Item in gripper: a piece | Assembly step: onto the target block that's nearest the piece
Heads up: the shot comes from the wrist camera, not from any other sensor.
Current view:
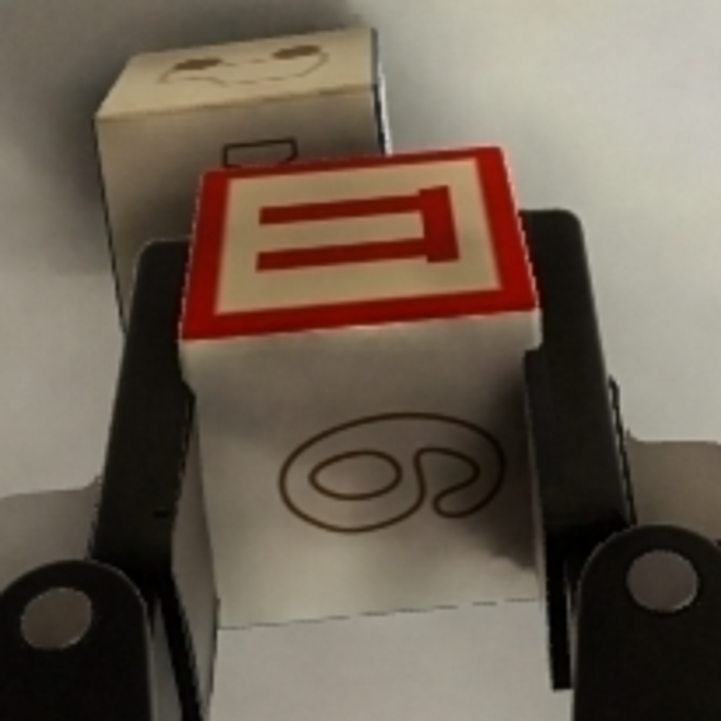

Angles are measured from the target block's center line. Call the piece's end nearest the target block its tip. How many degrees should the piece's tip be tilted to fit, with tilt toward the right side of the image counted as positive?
3°
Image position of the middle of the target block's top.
(252, 239)
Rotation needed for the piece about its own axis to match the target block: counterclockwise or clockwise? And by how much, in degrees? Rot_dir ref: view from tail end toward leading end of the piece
Counterclockwise, 3°
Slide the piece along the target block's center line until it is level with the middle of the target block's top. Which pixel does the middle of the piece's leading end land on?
(363, 267)
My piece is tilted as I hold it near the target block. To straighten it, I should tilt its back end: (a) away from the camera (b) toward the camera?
b
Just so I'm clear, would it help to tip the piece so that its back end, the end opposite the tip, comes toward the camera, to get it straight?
Yes
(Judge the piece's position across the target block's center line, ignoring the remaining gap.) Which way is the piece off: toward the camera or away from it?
Away from the camera, 1.8 mm.
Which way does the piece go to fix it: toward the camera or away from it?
Toward the camera, 1.8 mm.
